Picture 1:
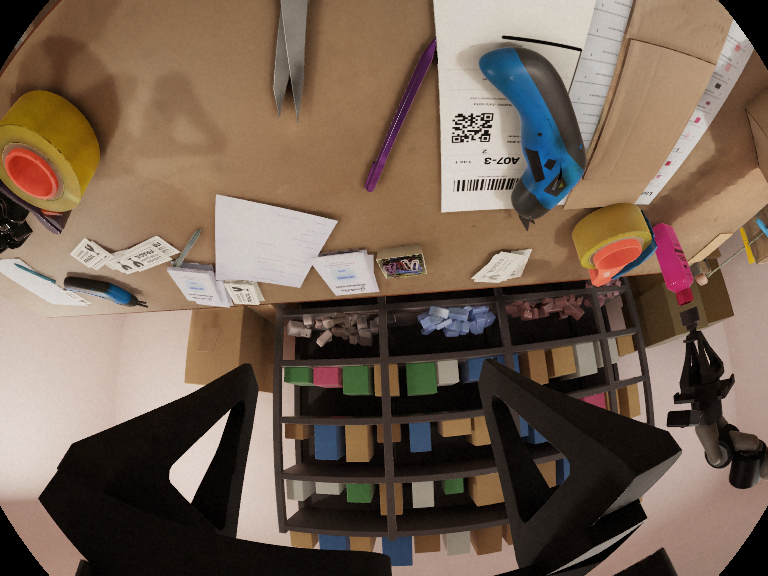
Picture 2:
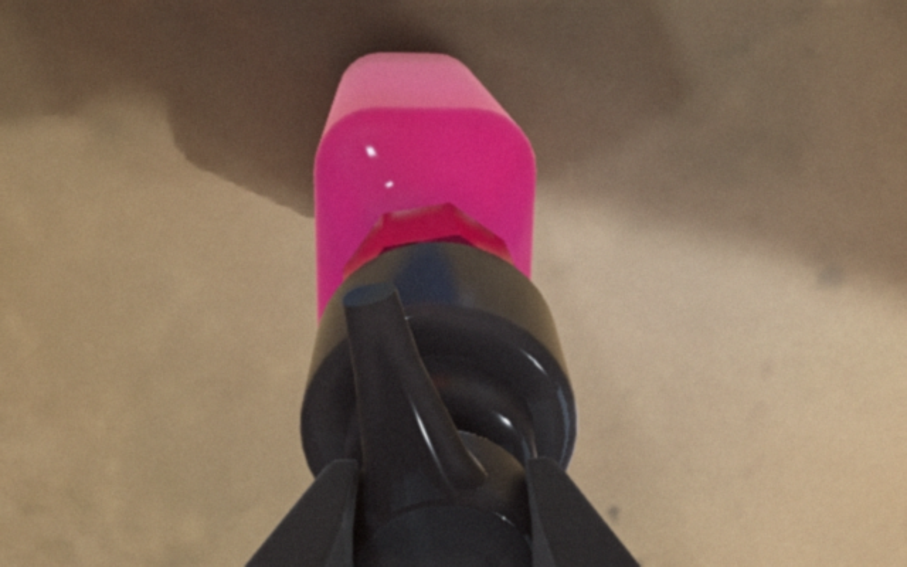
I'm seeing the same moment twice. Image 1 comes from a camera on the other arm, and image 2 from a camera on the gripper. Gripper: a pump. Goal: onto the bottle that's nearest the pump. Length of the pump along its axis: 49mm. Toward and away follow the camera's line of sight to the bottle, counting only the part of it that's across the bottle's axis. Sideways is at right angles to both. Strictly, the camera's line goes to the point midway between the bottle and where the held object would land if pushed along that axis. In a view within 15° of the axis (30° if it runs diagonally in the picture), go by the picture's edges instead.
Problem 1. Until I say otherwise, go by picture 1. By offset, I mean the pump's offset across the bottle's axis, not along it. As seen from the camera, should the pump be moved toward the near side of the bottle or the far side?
near
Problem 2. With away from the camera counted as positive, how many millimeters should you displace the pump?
-1 mm
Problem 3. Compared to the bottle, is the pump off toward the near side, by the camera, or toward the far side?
Toward the far side, 1 mm.
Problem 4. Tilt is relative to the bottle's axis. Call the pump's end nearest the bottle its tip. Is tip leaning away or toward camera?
toward
